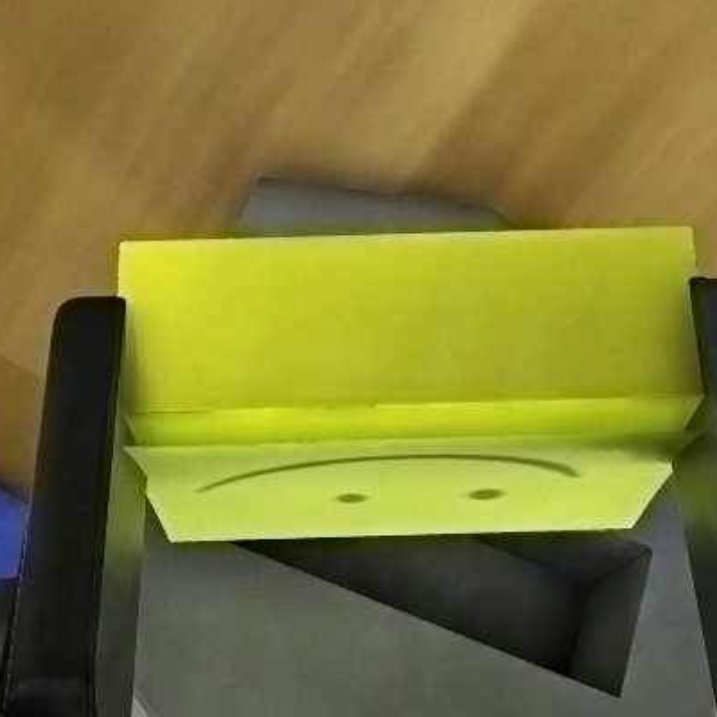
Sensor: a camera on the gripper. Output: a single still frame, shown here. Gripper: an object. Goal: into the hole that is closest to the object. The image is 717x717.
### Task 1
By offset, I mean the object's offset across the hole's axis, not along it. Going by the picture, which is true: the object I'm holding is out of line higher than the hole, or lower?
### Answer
higher

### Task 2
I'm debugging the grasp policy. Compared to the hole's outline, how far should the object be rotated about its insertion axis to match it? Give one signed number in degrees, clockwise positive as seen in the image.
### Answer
21°

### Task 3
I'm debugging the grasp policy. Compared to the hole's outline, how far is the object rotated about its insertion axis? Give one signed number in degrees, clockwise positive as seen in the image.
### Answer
-21°

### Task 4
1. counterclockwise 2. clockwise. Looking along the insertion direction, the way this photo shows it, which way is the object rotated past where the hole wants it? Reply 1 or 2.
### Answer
1

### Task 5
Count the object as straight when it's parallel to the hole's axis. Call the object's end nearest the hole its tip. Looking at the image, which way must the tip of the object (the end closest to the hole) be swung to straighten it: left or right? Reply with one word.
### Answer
left

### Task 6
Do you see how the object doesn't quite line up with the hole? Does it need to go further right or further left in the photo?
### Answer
It needs to go further right.
